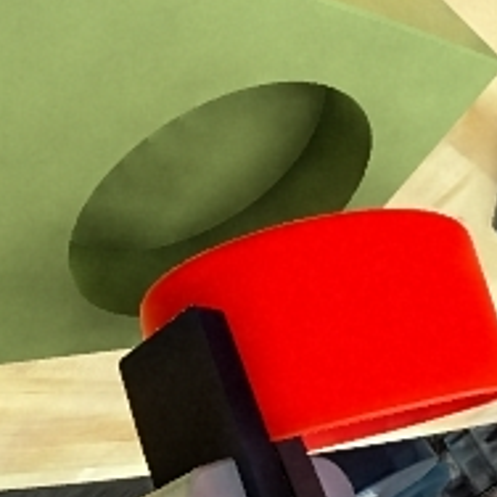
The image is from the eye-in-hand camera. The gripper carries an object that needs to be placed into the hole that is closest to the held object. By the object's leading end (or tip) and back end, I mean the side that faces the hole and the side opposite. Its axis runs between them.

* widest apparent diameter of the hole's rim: 337 px
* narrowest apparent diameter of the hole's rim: 182 px
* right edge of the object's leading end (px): (464, 231)
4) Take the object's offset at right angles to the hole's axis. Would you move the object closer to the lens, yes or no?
Yes
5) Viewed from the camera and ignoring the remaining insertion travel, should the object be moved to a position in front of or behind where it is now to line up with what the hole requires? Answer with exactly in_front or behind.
in_front
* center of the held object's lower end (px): (304, 272)
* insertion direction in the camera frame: [-0.48, -0.78, 0.41]
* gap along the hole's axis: 20 mm
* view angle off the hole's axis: 58.2°
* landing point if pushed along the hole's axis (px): (261, 204)
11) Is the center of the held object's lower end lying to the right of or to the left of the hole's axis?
right
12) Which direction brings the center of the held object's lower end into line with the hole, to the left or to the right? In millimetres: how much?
7 mm left
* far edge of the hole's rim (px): (269, 274)
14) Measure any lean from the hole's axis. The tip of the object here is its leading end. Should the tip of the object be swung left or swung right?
It should be swung left.
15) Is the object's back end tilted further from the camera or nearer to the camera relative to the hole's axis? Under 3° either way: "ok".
further
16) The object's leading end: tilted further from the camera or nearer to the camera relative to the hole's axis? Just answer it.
nearer
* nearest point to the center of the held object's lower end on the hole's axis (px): (270, 283)
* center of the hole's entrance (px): (228, 213)
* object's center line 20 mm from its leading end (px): (326, 364)
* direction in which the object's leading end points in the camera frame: [-0.22, -0.94, 0.25]
